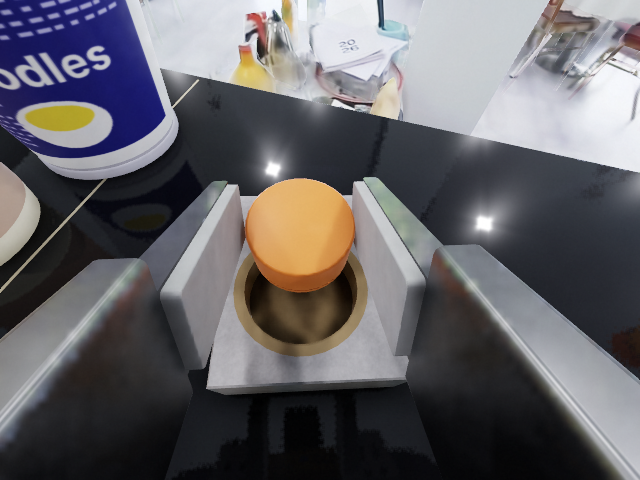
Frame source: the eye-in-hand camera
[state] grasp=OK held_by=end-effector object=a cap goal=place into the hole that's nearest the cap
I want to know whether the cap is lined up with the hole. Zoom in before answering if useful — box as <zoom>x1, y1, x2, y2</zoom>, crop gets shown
<zoom>130, 120, 430, 420</zoom>
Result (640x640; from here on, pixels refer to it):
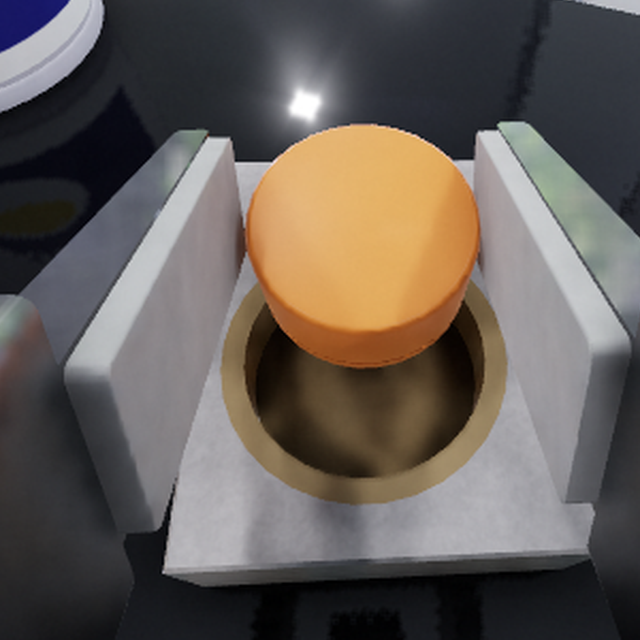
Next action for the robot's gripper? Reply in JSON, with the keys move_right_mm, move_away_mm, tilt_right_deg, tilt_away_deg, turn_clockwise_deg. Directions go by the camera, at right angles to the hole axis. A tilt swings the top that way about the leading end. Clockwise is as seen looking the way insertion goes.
{"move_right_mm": -0.1, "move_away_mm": -12.7, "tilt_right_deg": 0, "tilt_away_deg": 8, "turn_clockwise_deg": 0}
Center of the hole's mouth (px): (365, 353)
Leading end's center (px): (365, 268)
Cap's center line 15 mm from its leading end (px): (364, 227)
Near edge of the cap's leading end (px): (367, 368)
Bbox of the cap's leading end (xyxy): [263, 181, 465, 368]
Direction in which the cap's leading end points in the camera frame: [-0.05, 0.40, 0.92]
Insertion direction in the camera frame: [-0.05, 0.53, 0.85]
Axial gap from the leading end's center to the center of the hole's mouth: 0.005 m
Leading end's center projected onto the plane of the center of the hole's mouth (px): (365, 282)
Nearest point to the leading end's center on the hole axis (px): (365, 341)
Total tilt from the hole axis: 8°
